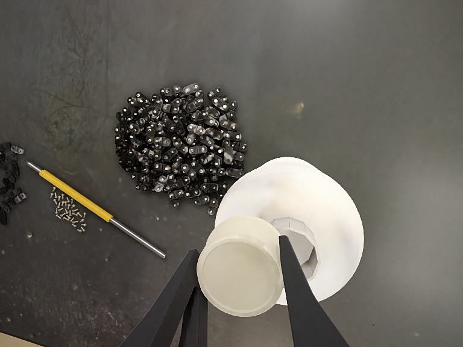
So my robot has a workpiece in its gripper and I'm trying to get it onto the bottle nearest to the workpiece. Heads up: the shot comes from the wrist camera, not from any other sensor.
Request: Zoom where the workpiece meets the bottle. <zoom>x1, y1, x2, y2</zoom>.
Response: <zoom>120, 127, 340, 347</zoom>
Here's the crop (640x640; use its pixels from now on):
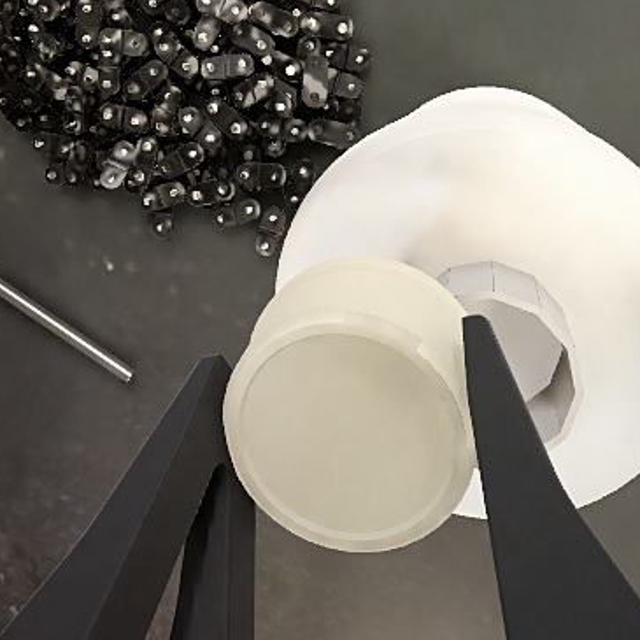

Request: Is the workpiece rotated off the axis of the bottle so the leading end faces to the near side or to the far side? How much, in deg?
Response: near side, 2 degrees

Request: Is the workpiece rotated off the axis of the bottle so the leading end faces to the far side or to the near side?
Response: near side

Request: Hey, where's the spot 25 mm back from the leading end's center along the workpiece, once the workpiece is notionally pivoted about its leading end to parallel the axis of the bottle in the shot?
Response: (342, 432)

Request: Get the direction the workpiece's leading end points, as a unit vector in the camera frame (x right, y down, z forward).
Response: [0.19, -0.12, 0.98]

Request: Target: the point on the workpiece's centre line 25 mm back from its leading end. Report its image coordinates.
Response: (344, 437)

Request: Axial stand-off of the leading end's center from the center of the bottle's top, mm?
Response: 4 mm

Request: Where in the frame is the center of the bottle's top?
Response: (487, 380)

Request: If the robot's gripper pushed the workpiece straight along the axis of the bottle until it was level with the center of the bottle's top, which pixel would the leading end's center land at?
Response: (371, 356)

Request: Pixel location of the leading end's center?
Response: (367, 365)

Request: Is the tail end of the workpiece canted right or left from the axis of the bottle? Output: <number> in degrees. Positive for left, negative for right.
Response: -1
